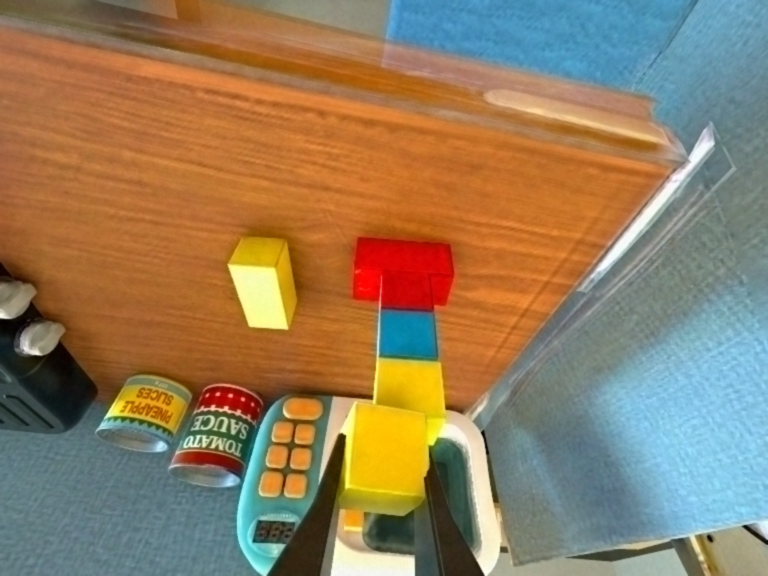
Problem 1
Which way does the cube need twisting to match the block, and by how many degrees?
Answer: Counterclockwise, 12°
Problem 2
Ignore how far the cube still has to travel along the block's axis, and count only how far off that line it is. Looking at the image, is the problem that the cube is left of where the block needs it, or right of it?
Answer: It's left of it.
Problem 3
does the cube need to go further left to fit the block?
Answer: no
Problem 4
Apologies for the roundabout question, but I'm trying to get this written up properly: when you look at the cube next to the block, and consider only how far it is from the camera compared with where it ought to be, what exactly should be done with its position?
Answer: Move it farther from the camera
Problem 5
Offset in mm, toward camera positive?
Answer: 17.0 mm
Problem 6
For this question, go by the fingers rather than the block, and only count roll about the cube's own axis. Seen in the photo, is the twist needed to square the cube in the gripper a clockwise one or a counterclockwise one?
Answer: It's a counterclockwise twist.
